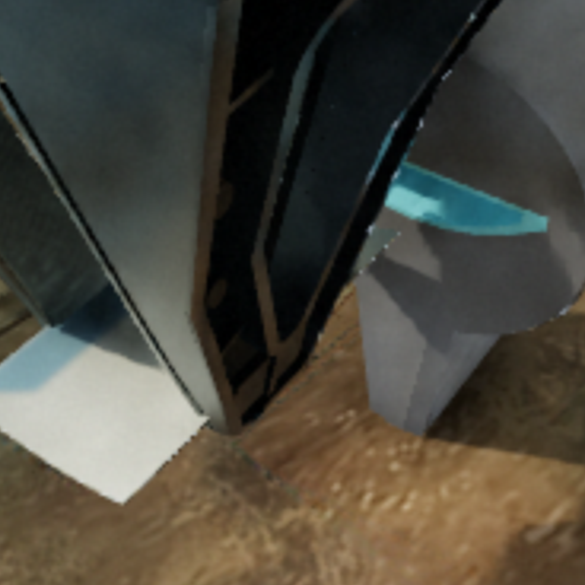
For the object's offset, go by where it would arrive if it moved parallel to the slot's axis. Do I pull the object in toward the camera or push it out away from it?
Pull it in toward the camera, 7.4 mm.
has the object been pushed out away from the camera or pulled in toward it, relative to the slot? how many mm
pushed out away from the camera, 7.4 mm
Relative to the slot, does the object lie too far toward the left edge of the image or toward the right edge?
It lies too far toward the left edge.
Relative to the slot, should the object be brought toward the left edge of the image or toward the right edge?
It should be brought toward the right edge.
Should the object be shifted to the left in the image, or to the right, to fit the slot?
It should be shifted to the right.
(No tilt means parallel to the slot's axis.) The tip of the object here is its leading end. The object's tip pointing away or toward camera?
away
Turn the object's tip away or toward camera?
toward
